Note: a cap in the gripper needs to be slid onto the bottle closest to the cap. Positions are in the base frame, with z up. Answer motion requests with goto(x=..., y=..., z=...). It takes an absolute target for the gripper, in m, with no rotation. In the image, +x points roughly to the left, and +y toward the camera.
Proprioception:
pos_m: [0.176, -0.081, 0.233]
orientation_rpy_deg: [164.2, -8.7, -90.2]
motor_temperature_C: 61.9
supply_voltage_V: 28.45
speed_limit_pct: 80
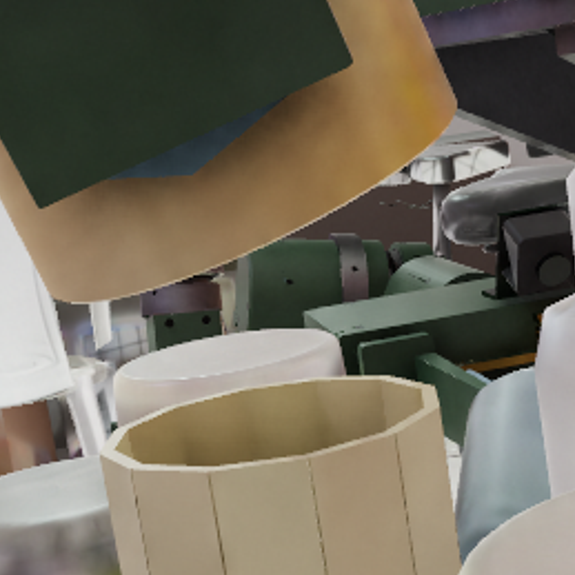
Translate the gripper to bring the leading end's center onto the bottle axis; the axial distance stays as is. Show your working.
Now at [0.176, -0.081, 0.233]
Move by [0.002, -0.009, 0.000]
x: 0.176 + 0.002 = 0.178
y: -0.081 - 0.009 = -0.090
z: 0.233 + 0.000 = 0.233
=> goto(x=0.178, y=-0.090, z=0.233)

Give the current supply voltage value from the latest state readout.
28.45 V

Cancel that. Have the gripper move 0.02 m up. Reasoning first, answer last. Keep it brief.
Now at [0.176, -0.081, 0.233]
Move by [0.000, 0.000, 0.020]
x: 0.176 + 0.000 = 0.176
y: -0.081 + 0.000 = -0.081
z: 0.233 + 0.020 = 0.253
=> goto(x=0.176, y=-0.081, z=0.253)
